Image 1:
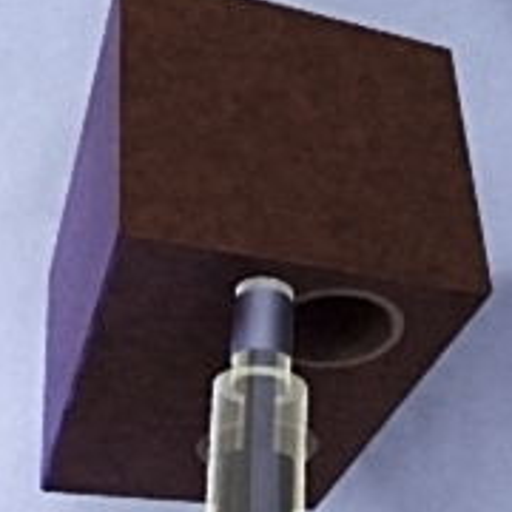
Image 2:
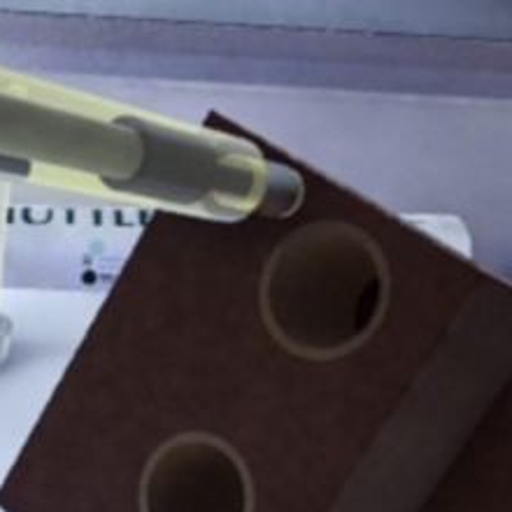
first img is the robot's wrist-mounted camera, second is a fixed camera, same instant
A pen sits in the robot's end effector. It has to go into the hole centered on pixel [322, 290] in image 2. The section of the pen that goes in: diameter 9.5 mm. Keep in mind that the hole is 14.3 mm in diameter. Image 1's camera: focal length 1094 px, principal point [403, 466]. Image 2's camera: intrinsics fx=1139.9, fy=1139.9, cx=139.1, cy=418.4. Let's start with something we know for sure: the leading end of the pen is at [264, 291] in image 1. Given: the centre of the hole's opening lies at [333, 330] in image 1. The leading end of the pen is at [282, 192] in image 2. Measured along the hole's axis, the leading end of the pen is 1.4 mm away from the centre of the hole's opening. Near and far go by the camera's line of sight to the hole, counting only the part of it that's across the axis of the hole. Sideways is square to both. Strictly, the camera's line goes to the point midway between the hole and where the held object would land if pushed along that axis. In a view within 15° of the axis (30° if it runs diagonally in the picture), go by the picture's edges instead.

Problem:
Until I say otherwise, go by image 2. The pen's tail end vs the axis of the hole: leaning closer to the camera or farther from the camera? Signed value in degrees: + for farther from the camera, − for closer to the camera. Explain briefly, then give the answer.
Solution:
If it were straight, the pen would be seen about 28° from end-on
It's seen about 32° from end-on
Its tail end leans 32 - 28 = 4° farther from the camera, so its leading end points closer to the camera
Answer: 4

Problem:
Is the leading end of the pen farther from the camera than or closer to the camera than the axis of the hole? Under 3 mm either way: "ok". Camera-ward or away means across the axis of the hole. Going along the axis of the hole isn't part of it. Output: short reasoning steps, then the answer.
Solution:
Image 2: leading end at [282, 192], hole at [322, 290]
Image 1: leading end at [264, 291], hole at [333, 330]
Let g be the gap along the axis, d the offset away from image 2's camera, and s the offset downward in image 2
s ≈ -9.0 mm
In image 2 it looks 8.4 mm out along the axis: 0.4 g + 0.91 d + 0.07 s = 8.4
In image 1 it looks -4.8 mm out along the axis: 0.84 g - 0.13 d + 0.53 s = -4.8
Solving: g = 1.4 mm, d = 9.3 mm
Answer: farther

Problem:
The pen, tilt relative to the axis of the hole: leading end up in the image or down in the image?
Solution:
up

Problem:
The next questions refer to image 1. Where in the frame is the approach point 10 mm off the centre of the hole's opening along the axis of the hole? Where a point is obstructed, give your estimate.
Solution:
[340, 404]

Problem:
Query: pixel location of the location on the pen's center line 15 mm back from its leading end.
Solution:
[259, 419]

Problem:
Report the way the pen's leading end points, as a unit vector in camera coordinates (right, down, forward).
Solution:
[-0.01, -0.93, 0.36]

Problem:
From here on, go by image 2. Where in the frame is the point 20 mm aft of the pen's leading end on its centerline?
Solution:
[186, 169]

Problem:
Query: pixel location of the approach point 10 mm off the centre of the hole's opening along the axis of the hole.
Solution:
[288, 278]

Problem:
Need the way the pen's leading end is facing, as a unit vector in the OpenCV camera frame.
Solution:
[0.62, -0.03, 0.79]

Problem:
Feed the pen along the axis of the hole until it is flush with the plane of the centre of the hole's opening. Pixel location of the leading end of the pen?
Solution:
[287, 194]

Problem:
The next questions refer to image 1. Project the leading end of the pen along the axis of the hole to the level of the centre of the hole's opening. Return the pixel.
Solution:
[263, 281]

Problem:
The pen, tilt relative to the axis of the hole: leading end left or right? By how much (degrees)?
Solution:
6° right
